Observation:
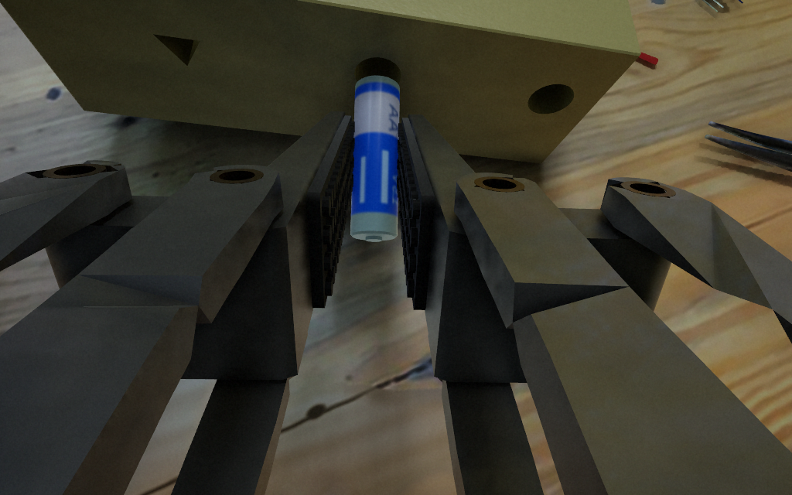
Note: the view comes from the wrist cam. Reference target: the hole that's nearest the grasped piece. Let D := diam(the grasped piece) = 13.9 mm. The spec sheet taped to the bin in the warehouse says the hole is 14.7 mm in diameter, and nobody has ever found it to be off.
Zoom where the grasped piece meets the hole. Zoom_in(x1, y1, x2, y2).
zoom_in(250, 20, 470, 240)
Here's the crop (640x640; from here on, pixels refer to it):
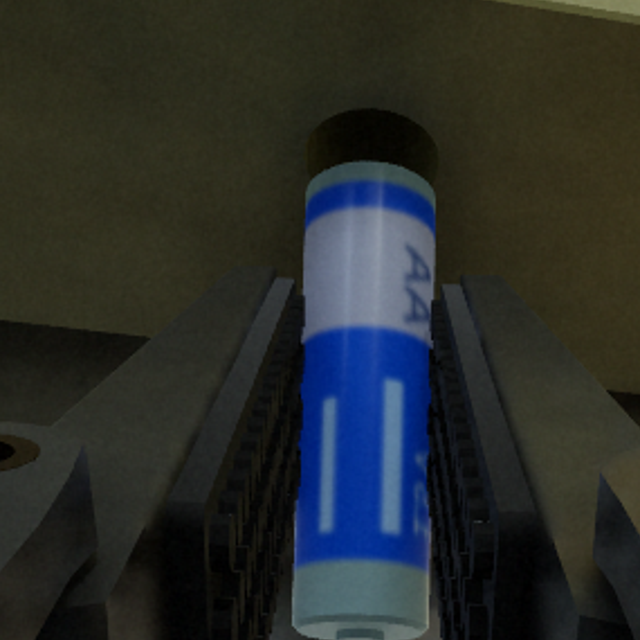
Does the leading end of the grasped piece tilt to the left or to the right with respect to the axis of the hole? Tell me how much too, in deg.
left, 1 degree
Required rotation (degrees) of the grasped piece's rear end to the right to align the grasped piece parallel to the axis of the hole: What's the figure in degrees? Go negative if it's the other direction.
-1
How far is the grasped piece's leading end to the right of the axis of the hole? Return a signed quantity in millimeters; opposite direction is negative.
0.0
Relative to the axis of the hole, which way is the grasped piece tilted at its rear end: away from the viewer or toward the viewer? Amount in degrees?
away, 12 degrees
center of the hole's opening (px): [371, 161]
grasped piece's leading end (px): [370, 193]
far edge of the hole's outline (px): [369, 208]
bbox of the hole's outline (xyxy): [303, 108, 439, 208]
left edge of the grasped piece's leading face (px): [305, 190]
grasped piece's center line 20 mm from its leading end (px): [366, 370]
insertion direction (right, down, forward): [0.02, -0.93, 0.36]
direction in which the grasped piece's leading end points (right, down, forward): [0.02, -0.99, 0.15]
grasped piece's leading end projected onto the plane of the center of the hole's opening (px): [372, 163]
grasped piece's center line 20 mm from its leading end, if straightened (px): [364, 349]
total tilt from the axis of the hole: 13 degrees
